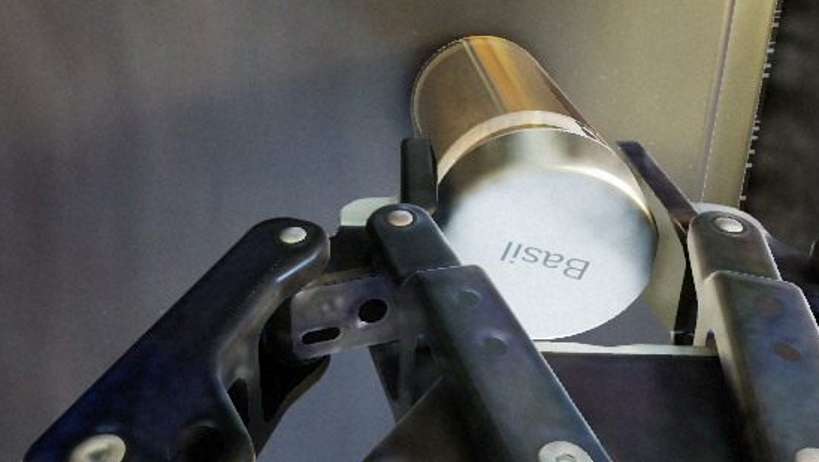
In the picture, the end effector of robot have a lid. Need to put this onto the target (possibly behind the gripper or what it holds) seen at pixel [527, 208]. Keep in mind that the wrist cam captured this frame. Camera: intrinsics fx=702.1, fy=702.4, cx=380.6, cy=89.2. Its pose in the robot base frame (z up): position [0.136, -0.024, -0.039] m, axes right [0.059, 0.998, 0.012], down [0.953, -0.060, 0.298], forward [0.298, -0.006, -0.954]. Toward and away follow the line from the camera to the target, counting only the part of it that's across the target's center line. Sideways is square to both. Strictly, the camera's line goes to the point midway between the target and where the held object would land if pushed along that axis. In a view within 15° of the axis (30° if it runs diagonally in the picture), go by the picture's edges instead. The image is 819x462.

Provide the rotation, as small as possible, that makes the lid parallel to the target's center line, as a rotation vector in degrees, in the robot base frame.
[-3, -10, 0]
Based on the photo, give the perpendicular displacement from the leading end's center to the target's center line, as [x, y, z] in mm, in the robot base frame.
[0.3, -0.2, 0.0]
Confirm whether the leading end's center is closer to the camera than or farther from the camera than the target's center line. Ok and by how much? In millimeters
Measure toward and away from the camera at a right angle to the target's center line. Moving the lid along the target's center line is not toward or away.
0.2 mm closer
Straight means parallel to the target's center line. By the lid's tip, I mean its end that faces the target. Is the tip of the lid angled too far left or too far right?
Too far right
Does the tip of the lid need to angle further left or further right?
Further left
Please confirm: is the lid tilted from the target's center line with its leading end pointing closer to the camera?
yes
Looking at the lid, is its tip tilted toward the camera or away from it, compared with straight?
toward
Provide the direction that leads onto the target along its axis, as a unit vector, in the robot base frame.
[0.00, 0.00, -1.00]
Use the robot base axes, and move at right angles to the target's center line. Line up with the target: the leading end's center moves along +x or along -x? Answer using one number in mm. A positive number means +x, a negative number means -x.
0.3
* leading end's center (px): [533, 216]
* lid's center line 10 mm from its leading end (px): [541, 247]
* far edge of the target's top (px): [563, 286]
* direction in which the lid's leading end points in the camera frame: [0.03, -0.46, 0.89]
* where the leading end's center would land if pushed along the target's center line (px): [529, 207]
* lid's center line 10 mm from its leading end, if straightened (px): [544, 240]
